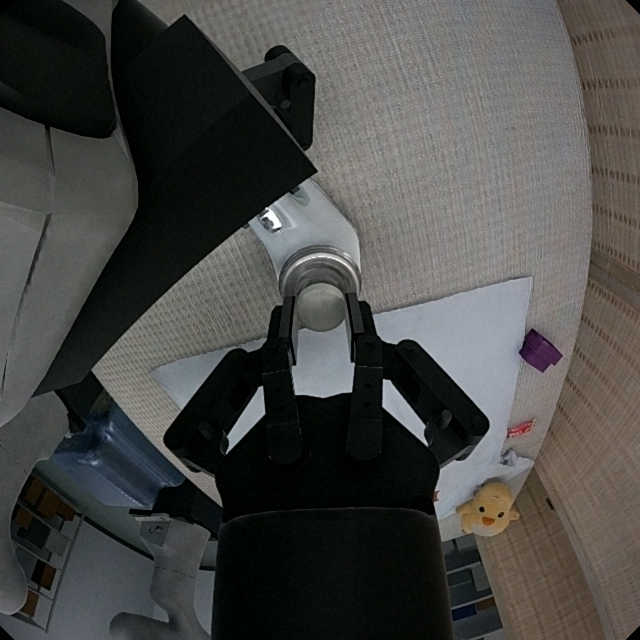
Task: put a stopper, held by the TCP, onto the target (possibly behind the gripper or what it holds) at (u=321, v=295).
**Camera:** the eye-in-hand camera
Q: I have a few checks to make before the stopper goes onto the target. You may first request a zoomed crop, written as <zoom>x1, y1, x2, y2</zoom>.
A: <zoom>250, 250, 350, 350</zoom>
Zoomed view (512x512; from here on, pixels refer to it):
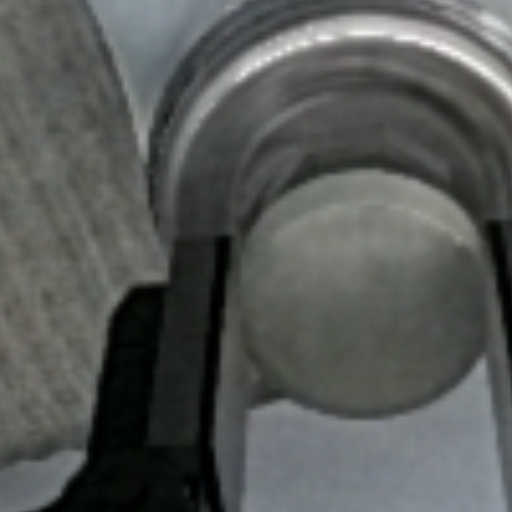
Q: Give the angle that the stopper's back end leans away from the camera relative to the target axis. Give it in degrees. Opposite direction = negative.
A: 4
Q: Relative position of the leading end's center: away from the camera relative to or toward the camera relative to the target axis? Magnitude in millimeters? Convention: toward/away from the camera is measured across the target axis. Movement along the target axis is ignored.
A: away, 4 mm
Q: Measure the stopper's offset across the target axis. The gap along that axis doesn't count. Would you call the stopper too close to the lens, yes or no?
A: No
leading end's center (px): [363, 281]
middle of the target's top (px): [363, 232]
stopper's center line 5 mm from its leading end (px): [364, 303]
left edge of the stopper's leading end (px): [239, 288]
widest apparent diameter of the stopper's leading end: 250 px
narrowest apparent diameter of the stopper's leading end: 211 px
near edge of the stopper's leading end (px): [355, 170]
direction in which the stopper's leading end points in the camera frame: [-0.01, -0.57, 0.82]
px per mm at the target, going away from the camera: 7.3
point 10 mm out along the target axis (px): [366, 269]
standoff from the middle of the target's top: 5 mm
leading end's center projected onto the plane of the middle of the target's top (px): [362, 260]
